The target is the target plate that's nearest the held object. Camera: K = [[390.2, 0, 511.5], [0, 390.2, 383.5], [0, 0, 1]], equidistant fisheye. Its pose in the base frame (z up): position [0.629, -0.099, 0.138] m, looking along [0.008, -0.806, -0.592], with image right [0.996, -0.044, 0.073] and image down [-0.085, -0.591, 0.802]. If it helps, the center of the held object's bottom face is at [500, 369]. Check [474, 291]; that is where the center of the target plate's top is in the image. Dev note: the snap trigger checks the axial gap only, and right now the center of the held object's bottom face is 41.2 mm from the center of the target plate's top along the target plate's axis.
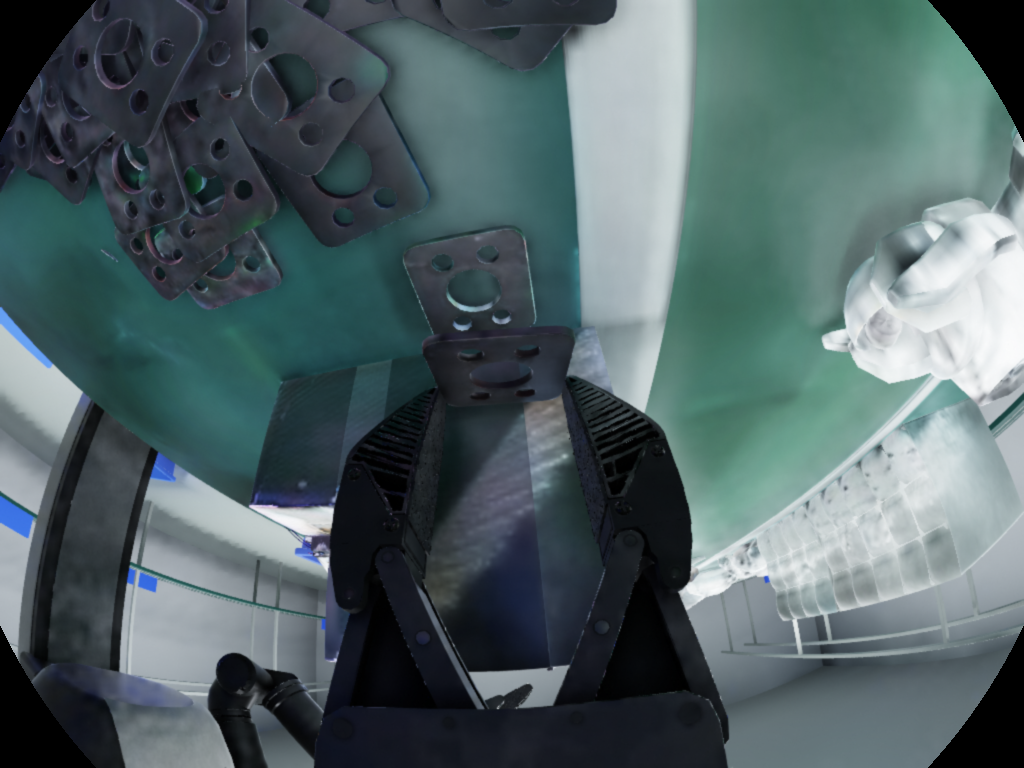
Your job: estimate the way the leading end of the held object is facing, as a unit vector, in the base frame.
[0.01, 0.22, -0.98]
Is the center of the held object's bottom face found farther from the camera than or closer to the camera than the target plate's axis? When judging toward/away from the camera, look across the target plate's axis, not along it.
farther
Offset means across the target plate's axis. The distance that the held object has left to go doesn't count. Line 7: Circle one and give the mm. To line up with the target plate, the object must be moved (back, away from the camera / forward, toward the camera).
Forward, toward the camera, 5.0 mm
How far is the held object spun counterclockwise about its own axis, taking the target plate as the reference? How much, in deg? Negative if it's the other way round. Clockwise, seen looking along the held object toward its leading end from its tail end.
-7
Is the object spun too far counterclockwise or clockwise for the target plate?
Clockwise
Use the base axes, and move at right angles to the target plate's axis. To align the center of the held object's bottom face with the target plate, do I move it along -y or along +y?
+y
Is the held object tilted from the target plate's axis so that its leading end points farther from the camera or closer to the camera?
closer
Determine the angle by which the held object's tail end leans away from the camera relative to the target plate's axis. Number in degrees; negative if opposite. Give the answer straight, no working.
13
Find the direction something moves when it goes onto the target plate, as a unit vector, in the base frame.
[0.00, 0.00, -1.00]
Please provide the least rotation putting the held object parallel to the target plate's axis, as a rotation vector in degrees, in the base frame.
[-13, 0, 0]
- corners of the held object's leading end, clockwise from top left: [417, 335], [577, 324], [559, 393], [446, 401]
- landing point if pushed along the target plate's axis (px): [495, 299]
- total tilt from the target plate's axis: 13 degrees
